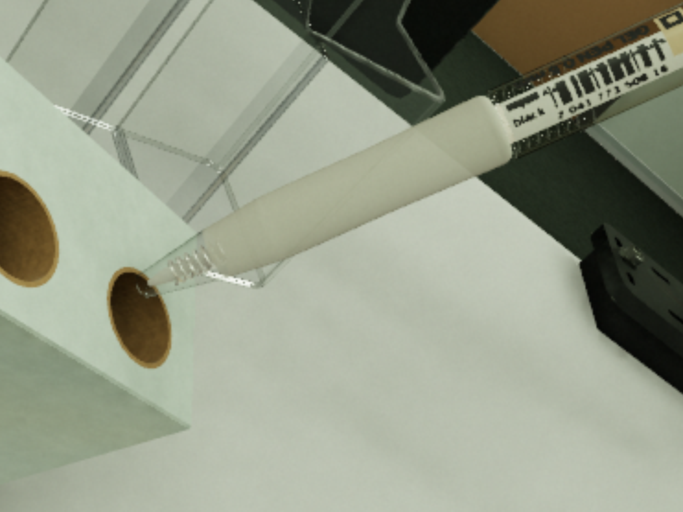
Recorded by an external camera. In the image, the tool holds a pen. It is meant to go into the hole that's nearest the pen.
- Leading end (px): [140, 287]
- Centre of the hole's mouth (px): [140, 317]
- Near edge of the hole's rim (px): [115, 326]
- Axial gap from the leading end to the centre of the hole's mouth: 2.8 mm
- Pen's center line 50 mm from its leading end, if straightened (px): [459, 176]
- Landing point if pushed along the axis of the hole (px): [124, 293]
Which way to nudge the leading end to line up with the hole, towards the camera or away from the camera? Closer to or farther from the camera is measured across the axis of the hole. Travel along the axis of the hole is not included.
Away
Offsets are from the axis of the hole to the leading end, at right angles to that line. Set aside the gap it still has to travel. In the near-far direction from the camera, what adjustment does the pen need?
Move it farther from the camera.
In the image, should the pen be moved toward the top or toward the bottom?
Bottom
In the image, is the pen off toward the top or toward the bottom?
Top
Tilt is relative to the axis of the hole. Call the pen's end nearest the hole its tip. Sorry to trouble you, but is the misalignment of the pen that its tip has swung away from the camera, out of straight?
No
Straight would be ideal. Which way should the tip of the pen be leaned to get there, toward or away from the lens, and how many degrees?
Away from the lens, 13.7°
